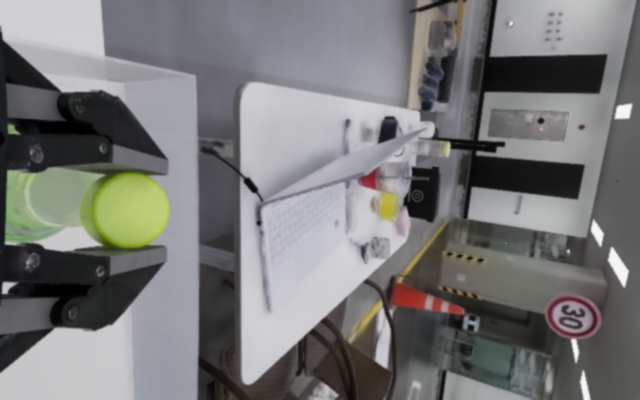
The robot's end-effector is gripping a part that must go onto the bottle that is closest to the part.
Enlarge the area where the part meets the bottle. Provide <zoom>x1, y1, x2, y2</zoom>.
<zoom>0, 100, 180, 280</zoom>
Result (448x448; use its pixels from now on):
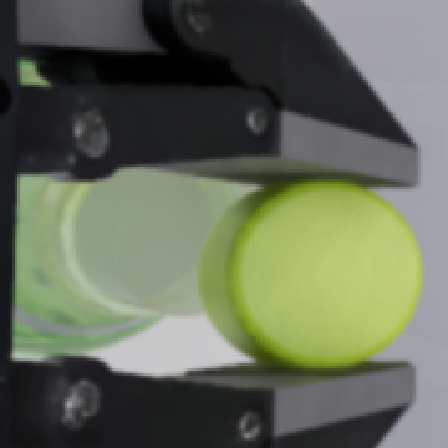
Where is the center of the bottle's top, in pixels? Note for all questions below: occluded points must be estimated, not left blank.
[197, 240]
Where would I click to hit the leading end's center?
[301, 274]
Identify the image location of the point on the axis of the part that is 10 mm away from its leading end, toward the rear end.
[328, 274]
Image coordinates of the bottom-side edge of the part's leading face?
[277, 367]
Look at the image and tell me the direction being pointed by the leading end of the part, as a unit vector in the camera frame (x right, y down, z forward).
[-0.76, 0.02, 0.65]
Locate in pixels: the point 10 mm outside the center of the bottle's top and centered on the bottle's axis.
[235, 249]
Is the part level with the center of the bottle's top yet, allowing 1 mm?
no
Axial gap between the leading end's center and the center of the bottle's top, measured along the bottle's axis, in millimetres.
19 mm
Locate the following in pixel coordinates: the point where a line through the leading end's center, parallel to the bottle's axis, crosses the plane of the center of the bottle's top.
[228, 257]
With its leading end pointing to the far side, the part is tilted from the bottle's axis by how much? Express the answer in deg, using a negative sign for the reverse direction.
16
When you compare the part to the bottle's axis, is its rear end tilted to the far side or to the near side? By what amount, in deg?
16° to the near side
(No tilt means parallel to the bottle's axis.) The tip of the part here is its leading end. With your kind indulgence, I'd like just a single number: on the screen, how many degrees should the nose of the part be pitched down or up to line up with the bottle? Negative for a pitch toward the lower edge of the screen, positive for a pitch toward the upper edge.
+6°
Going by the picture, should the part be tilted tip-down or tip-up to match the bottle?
tip-up
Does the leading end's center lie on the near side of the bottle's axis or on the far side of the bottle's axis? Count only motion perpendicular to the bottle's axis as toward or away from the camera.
far side
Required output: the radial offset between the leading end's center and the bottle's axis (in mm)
6
